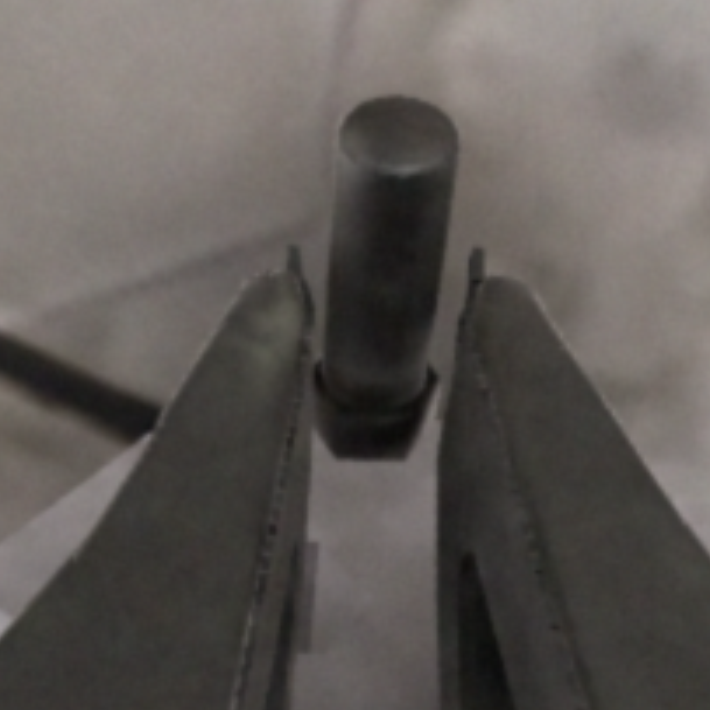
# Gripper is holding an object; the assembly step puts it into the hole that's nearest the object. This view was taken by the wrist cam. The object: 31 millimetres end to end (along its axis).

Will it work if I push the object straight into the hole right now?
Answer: No. Swing the object's rear end 18° farther from the camera, pivoting on its leading end. Move the object 6.9 mm left and 4.6 mm closer to the camera. Then guide it straight in.
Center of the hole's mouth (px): (272,592)
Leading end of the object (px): (368,419)
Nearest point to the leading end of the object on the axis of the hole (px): (281,444)
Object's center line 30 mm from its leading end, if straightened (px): (402,82)
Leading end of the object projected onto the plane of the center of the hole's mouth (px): (352,564)
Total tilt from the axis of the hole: 18°
